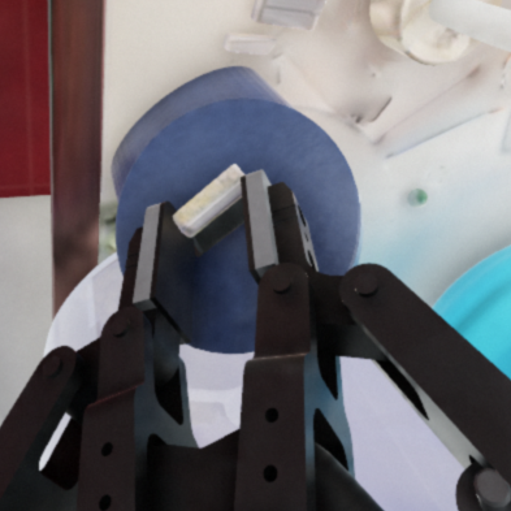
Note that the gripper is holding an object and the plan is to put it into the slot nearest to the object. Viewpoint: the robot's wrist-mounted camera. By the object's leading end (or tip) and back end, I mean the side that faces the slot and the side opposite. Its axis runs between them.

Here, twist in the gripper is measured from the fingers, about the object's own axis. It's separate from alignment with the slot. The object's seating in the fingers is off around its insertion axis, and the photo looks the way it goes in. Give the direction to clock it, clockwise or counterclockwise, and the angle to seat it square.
clockwise, 23.5°
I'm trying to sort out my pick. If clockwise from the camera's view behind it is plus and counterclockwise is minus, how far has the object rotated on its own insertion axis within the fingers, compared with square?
-23.5°
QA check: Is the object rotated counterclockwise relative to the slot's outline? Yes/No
Yes
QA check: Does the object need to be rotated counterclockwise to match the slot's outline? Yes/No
No
